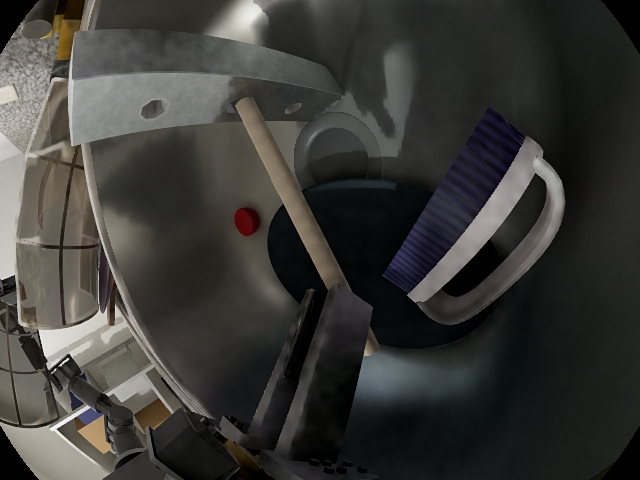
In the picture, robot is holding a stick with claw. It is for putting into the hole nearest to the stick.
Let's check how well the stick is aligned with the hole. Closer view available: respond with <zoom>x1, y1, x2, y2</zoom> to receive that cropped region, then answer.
<zoom>160, 50, 270, 160</zoom>
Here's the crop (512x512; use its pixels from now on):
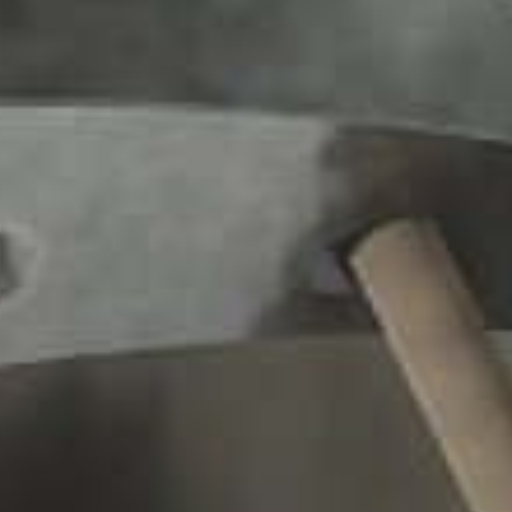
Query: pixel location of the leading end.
(394, 247)
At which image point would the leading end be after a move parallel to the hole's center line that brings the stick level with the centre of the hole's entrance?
(378, 216)
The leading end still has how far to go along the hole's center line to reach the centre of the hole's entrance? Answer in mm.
5.2 mm
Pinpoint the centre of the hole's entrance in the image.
(357, 259)
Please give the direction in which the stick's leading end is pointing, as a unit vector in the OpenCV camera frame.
[-0.45, -0.89, -0.05]
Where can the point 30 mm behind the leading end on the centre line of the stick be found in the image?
(497, 454)
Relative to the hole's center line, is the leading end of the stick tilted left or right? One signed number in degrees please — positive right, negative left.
0.2
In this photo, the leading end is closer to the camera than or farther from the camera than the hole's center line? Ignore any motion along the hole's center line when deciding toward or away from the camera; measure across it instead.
Closer
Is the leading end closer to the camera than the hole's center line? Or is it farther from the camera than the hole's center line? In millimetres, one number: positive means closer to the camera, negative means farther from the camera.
7.0
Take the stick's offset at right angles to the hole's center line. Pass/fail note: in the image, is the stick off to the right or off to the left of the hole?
Off to the right
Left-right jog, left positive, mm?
4.4 mm
